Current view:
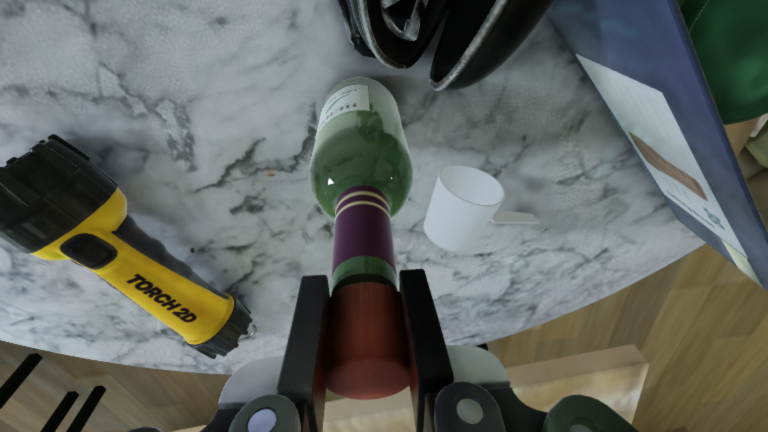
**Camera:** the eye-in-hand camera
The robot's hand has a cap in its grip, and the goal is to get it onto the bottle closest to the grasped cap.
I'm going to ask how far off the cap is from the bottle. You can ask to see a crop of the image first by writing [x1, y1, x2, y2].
[270, 250, 430, 410]
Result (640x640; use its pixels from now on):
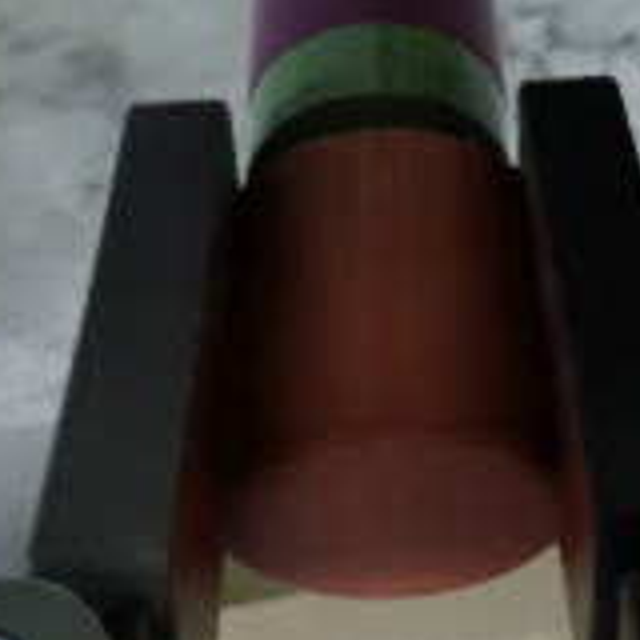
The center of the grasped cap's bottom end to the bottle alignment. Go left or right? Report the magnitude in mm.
left, 0.4 mm
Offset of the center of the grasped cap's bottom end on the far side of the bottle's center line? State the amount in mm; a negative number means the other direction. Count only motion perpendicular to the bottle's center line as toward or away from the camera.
-0.2
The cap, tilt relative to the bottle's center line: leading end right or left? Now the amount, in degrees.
left, 0.3 degrees
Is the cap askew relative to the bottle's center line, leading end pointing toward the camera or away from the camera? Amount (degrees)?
toward, 3.7 degrees
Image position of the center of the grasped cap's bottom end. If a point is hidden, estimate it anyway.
[385, 231]
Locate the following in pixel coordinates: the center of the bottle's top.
[379, 189]
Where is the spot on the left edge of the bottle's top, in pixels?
[243, 194]
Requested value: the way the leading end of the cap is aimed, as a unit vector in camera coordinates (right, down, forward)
[-0.07, -0.63, 0.77]
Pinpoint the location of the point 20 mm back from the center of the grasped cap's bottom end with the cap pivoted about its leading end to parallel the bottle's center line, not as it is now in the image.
[392, 482]
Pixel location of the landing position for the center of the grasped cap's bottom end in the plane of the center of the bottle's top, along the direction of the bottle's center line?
[384, 187]
